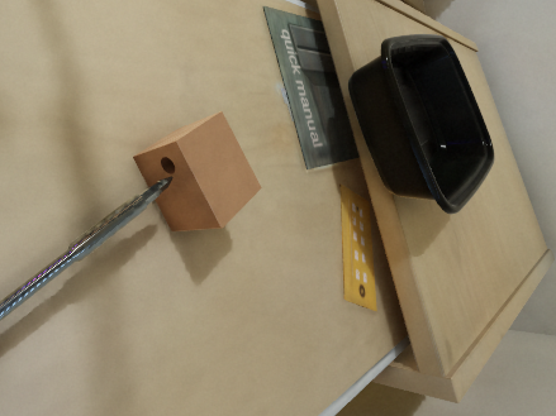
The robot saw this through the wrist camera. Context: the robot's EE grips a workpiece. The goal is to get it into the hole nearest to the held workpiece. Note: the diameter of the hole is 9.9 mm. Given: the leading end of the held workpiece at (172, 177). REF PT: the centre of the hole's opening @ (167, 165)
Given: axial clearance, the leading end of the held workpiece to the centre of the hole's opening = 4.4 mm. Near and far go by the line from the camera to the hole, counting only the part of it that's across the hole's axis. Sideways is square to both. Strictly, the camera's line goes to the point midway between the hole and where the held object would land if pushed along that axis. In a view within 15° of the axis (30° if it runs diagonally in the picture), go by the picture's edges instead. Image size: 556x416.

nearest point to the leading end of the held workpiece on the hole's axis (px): (162, 169)
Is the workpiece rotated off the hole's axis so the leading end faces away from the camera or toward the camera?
toward
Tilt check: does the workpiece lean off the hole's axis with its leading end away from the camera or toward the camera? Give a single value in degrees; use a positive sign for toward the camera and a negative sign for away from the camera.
+6
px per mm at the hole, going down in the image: 1.9
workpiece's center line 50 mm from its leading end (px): (94, 237)
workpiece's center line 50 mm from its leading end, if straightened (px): (96, 233)
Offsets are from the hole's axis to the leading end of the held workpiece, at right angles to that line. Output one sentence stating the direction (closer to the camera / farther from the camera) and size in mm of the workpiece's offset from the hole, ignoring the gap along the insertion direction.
The workpiece is 2.8 mm closer to the camera.
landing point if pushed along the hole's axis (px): (177, 173)
